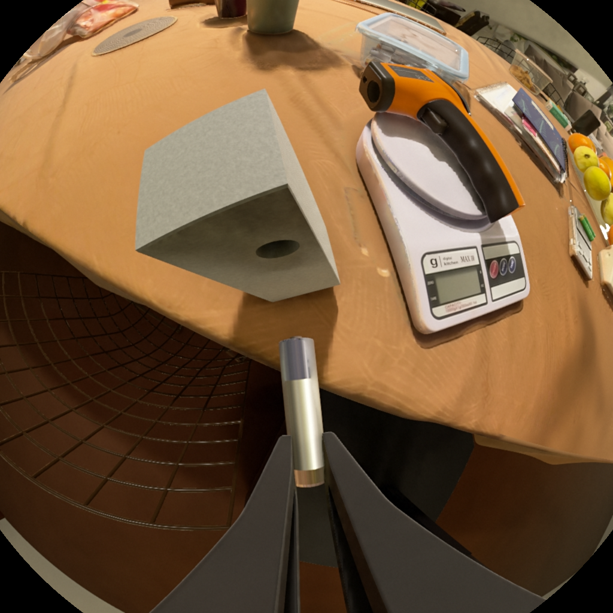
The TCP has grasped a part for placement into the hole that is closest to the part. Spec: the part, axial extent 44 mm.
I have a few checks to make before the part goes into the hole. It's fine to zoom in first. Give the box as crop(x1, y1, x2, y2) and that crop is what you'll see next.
crop(120, 150, 460, 490)
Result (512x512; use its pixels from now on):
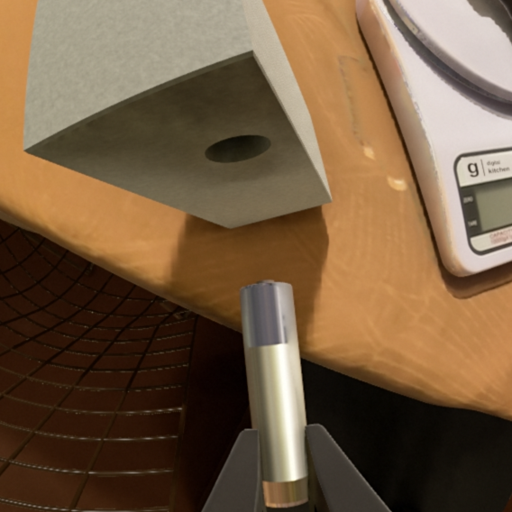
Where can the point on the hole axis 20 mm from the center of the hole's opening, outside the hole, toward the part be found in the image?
[256, 241]
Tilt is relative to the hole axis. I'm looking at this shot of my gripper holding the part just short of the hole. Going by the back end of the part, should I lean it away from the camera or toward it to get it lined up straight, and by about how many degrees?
Away from the camera, 8°
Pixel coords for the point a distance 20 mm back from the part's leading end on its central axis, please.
[274, 383]
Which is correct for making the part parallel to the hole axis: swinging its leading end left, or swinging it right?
Left
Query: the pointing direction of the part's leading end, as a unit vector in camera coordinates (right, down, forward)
[-0.10, -0.95, 0.29]
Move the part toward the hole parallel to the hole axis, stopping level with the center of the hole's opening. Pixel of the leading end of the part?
[238, 150]
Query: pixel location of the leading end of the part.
[264, 281]
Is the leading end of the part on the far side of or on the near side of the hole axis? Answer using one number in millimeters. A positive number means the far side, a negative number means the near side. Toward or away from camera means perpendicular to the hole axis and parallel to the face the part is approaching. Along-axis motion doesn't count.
0.4
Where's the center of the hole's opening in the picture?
[238, 149]
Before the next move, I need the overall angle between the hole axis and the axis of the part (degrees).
10
